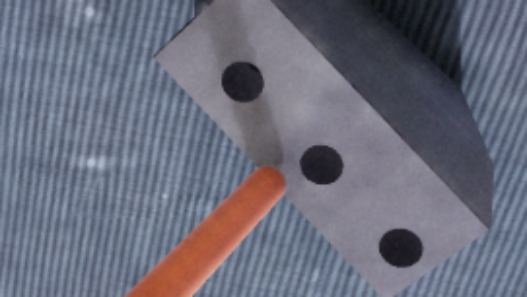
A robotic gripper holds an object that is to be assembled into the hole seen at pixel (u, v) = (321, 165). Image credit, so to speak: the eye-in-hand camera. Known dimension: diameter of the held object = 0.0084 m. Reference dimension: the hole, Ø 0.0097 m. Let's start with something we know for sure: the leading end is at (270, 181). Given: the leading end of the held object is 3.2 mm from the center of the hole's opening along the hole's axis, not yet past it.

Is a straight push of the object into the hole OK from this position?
No. Swing the object's back end 6 deg right and 2 deg farther from the camera, pivoting on its leading end. Move the object 9 mm right and 8 mm closer to the camera. Then slide it straight in.

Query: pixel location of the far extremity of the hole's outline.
(312, 182)

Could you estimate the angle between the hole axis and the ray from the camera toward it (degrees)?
22

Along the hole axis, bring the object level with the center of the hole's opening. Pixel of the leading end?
(272, 176)

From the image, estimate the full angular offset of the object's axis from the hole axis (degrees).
6
